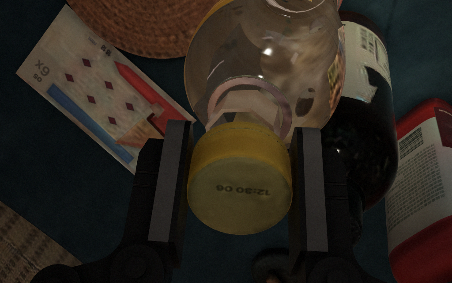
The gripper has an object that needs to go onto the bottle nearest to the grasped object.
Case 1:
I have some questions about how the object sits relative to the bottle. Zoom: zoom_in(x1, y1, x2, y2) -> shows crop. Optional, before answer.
zoom_in(160, 50, 310, 200)
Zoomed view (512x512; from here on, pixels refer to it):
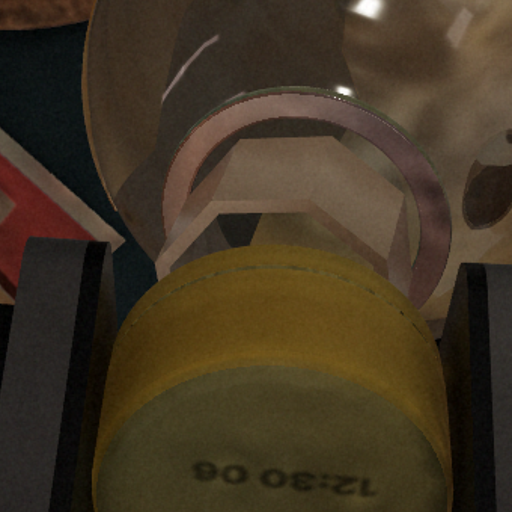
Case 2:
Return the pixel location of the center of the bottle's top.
(274, 304)
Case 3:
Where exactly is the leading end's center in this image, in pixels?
(275, 382)
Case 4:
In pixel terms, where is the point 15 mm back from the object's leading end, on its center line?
(270, 492)
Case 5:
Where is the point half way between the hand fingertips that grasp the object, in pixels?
(278, 367)
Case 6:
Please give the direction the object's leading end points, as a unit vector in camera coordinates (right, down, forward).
[0.05, -0.57, 0.82]
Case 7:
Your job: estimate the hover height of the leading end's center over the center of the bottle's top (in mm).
15.4 mm
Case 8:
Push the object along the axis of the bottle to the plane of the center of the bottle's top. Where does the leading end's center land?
(304, 292)
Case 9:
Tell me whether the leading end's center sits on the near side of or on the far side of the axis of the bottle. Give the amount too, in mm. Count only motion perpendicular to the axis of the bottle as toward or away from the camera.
Near side, 2.5 mm
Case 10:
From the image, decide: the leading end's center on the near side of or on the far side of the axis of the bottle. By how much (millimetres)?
Near side, 2.5 mm
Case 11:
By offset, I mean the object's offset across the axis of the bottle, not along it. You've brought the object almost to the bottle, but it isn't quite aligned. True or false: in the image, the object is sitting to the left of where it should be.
False
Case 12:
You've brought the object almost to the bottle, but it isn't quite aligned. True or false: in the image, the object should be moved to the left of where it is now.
True
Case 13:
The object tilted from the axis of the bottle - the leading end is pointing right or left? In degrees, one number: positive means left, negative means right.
10
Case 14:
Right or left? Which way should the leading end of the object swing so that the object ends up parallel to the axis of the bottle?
Right
